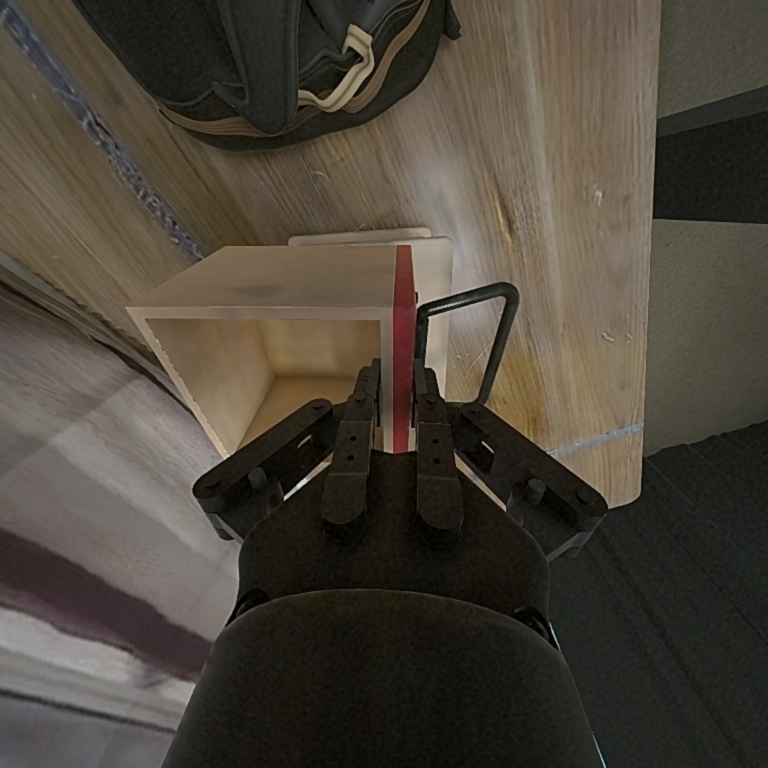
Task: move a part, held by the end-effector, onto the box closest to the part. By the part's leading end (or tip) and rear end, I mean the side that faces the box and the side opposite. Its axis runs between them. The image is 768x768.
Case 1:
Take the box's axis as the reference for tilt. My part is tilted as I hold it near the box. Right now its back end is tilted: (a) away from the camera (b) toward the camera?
a

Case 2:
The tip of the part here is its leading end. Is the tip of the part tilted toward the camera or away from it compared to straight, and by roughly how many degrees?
Toward the camera, 9°

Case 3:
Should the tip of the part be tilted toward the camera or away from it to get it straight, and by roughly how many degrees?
Away from the camera, 9°

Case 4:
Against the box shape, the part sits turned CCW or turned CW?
CW

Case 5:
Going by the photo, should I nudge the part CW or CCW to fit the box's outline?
Nudge it 3° CCW.

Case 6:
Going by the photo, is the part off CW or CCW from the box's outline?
It's off 3° CW.

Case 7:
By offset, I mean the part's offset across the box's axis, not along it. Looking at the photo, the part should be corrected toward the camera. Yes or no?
No

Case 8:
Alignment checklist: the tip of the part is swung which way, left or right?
right

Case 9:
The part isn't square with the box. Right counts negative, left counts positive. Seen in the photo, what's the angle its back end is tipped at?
2°

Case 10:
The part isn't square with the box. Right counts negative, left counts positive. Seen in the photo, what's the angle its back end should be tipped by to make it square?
-2°

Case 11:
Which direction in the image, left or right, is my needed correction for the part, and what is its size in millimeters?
Right, 29 mm

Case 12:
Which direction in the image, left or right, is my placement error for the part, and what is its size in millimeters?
Left, 29 mm

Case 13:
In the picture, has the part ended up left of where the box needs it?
Yes
